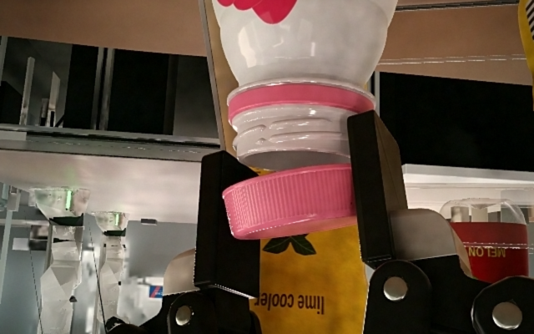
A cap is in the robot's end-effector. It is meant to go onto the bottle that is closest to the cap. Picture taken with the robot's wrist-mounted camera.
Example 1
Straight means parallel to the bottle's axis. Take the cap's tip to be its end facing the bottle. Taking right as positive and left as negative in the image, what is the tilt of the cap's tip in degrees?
-11°
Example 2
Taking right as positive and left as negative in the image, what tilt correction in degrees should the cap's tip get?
11°
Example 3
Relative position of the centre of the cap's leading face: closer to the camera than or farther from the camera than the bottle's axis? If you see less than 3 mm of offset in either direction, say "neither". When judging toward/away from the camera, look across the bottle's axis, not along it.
closer
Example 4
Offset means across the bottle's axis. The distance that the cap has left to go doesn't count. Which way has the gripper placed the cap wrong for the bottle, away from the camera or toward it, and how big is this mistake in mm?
Toward the camera, 5 mm.
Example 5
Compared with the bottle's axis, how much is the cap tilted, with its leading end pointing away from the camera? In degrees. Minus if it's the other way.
1
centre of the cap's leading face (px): (299, 183)
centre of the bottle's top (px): (299, 162)
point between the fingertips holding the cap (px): (298, 143)
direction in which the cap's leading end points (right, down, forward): [-0.14, -0.97, 0.22]
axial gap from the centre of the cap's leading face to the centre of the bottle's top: 7 mm
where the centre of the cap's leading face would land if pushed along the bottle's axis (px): (300, 159)
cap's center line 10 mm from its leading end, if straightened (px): (298, 221)
